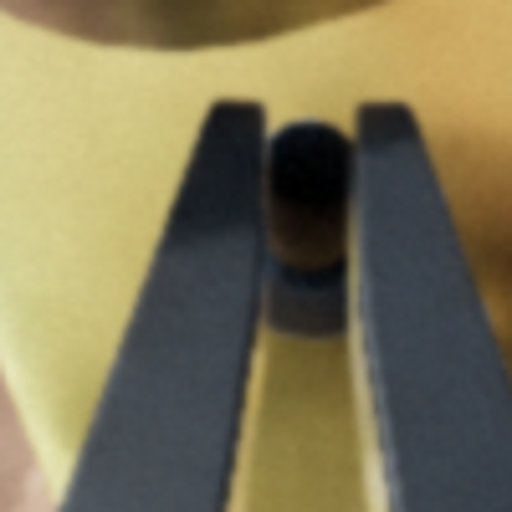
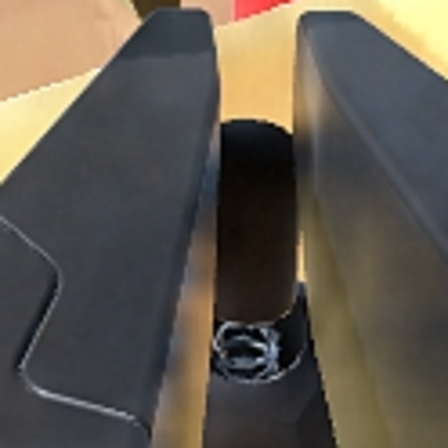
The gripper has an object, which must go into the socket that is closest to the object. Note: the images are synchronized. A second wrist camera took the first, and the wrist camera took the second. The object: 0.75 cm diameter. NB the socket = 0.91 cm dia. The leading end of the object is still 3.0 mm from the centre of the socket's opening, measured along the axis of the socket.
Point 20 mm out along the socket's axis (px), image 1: [291, 219]
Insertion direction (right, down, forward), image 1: [0.08, 0.10, 0.99]
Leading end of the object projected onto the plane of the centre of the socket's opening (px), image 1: [310, 229]

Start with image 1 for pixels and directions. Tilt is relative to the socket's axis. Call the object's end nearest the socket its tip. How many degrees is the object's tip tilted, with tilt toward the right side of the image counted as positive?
-4°
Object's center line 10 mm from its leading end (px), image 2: [248, 174]
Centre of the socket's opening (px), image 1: [310, 232]
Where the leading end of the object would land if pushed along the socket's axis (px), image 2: [245, 323]

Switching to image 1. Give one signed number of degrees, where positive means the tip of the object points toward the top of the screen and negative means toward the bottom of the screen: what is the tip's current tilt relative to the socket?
-20
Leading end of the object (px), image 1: [307, 228]
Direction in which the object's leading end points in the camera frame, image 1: [0.00, 0.44, 0.90]
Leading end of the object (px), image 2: [244, 298]
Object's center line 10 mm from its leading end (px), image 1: [309, 176]
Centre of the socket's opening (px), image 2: [245, 326]
